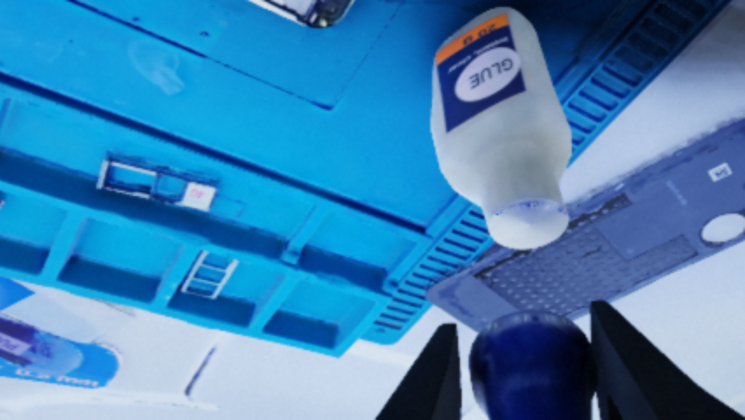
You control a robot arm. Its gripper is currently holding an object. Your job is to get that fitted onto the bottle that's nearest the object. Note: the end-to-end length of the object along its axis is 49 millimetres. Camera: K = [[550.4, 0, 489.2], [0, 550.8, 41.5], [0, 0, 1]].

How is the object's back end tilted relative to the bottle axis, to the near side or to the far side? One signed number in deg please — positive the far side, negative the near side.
-18
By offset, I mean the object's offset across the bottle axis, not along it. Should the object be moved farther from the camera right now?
No
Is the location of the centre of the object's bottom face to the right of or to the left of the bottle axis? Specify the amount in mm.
Left, 4 mm
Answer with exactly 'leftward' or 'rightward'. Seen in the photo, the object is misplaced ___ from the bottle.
leftward
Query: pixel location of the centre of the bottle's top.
(528,225)
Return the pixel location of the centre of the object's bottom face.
(529,356)
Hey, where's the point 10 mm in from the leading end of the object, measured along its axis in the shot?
(538,404)
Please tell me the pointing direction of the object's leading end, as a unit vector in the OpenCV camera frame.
[-0.06, -0.25, 0.97]
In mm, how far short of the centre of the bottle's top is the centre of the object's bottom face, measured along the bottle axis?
25 mm
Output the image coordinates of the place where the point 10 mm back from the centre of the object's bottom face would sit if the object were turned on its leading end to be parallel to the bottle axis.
(539,416)
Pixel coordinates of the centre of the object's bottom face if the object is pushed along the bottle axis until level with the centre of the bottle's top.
(511,242)
